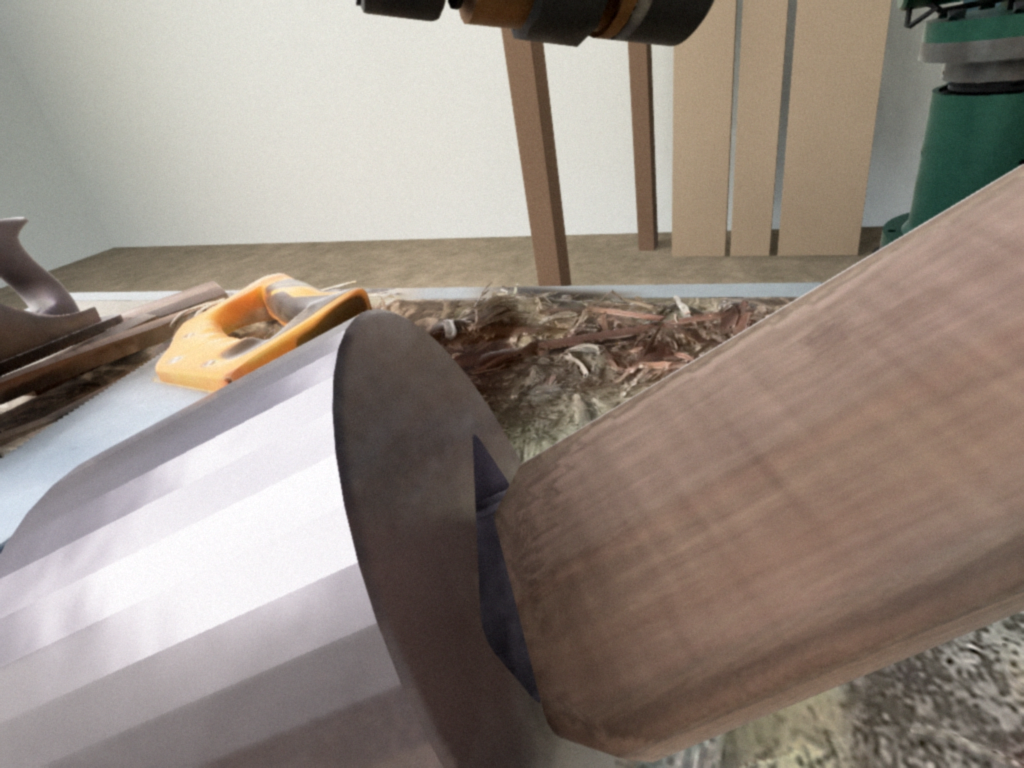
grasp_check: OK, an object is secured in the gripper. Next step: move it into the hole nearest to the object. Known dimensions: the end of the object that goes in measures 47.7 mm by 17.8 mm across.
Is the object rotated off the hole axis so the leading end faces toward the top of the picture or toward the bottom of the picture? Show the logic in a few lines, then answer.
Leading end at (538, 616)
50 mm back along its center line: (822, 469)
If it were straight, that would be at (832, 497)
The difference has a component of 32.0 px toward the top of the picture
At about 7.24 px/mm, that's 32.0 / 7.24 = 4.4 mm
Its back end leans asin(4.4 / 50) = 5° that way, so its leading end points toward the bottom of the picture
=> down
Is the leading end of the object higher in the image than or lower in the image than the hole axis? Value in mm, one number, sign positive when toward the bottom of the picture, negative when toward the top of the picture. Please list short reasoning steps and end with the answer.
Leading end at (538, 616), hole at (502, 546)
Gap along the axis ≈ 2.1 mm
Pushed straight in, it lands at (527, 621)
Its miss has a component of 78.8 px toward the bottom of the picture
Scale that way ≈ 6.1 px/mm
Offset = 78.8 / 6.1 = 12.9 mm
=> 12.9
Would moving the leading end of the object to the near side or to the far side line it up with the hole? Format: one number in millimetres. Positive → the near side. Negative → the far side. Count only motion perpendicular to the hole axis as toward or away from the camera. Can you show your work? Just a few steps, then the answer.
Leading end at (538, 616), hole at (502, 546)
Gap along the axis ≈ 2.1 mm
Pushed straight in, it lands at (527, 621)
Its miss has a component of 3.3 px to the near side
Scale that way ≈ 1.71 px/mm
Offset = 3.3 / 1.71 = 1.9 mm
=> -1.9
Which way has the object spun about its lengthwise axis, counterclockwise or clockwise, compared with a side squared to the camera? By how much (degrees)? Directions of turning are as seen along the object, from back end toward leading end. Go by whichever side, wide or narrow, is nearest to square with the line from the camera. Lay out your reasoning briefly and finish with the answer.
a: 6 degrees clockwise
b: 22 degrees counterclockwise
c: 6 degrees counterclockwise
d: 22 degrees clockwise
Across its leading end, its midline runs from (509, 517) to (576, 747)
Square to the camera, that would run from (489, 511) to (594, 739)
So it's rolled about 22° clockwise
=> d
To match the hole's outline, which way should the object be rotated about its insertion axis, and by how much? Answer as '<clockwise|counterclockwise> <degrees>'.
clockwise 18
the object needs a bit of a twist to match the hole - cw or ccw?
cw
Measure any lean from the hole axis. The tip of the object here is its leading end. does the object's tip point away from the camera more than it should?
yes
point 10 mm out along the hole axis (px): (553, 524)
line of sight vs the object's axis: 67 degrees
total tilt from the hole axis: 9 degrees
